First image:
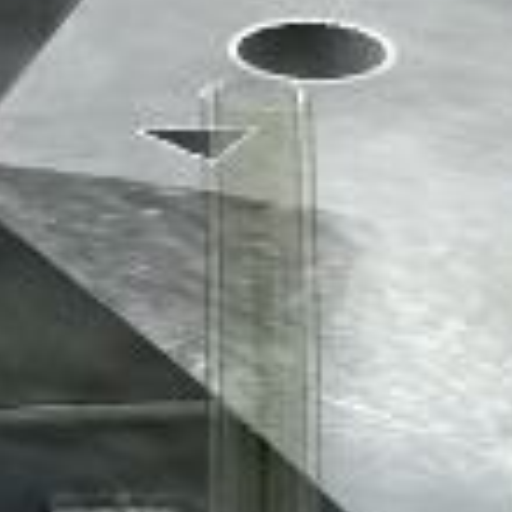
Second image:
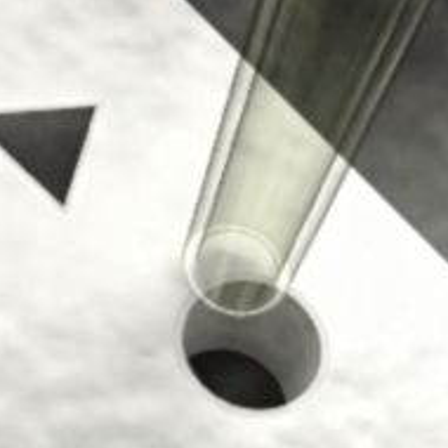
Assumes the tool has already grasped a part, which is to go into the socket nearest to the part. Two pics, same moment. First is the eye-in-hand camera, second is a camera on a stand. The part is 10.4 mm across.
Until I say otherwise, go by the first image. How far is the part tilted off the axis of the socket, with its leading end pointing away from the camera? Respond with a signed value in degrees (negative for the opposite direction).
+1

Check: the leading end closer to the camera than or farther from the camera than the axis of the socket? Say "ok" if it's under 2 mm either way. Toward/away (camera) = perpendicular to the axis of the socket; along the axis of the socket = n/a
Farther

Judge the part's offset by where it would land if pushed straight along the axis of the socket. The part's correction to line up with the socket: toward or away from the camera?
Toward

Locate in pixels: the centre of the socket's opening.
[311, 52]

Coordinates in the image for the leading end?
[256, 94]

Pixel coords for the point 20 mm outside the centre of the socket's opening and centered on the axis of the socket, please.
[319, 245]

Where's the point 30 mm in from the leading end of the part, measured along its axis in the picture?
[262, 385]

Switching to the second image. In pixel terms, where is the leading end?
[236, 269]

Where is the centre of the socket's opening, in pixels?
[253, 344]

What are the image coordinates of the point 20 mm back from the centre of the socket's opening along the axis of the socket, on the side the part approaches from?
[294, 252]

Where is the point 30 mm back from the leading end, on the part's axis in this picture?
[305, 94]

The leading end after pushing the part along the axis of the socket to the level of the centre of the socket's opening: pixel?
[231, 283]

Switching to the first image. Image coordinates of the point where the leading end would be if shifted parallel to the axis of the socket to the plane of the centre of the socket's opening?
[254, 67]

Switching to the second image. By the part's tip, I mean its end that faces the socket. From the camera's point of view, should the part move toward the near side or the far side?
Toward the near side.
